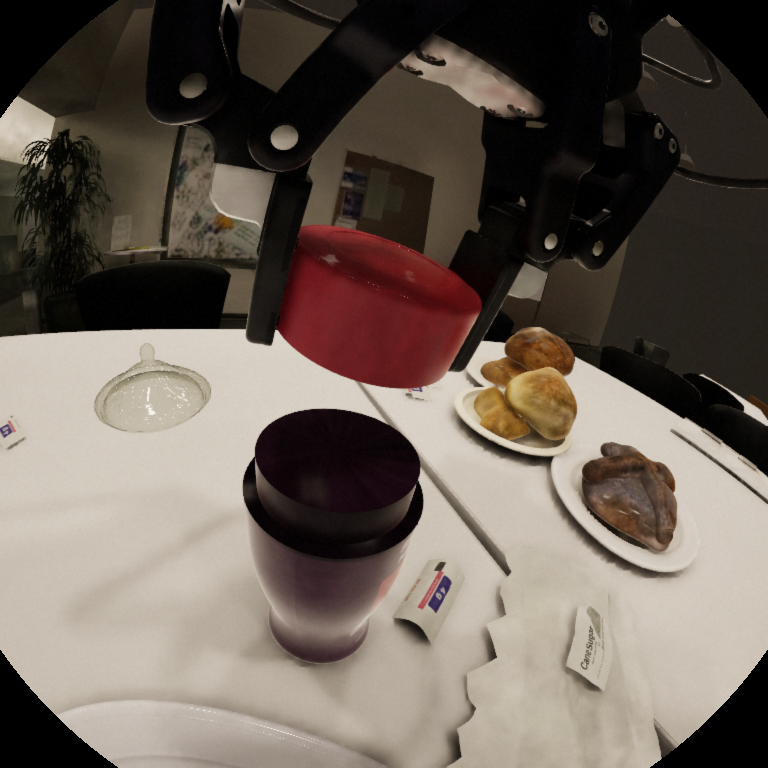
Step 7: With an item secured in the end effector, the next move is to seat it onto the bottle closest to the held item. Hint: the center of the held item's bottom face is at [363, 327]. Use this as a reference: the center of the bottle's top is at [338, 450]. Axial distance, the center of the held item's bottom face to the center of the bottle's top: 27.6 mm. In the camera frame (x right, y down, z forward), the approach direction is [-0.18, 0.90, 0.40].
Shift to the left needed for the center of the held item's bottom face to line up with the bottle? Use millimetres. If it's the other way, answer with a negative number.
+1.4
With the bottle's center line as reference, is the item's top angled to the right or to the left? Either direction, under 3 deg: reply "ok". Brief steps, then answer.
Bottom at [363, 327]
20 mm back along its center line: [391, 258]
If it were straight, that would be at [377, 252]
The difference has a component of 14.0 px to the right
At about 4.07 px/mm, that's 14.0 / 4.07 = 3.4 mm
Its top leans asin(3.4 / 20) = 10° that way, so its bottom points to the left
=> right
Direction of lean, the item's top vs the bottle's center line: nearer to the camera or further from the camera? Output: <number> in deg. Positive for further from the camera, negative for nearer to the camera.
-12
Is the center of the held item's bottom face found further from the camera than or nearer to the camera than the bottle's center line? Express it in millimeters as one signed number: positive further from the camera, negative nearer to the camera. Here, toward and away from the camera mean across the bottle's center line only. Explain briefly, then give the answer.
Bottom at [363, 327], bottle at [338, 450]
Gap along the axis ≈ 27.6 mm
Pushed straight on, it lands at [349, 416]
Its miss has a component of 35.1 px further from the camera
Scale that way ≈ 1.99 px/mm
Offset = 35.1 / 1.99 = 17.6 mm
=> +17.6
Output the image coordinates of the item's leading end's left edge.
[275, 299]
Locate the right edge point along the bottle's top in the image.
[420, 461]
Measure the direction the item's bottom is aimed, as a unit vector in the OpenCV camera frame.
[-0.35, 0.75, 0.56]
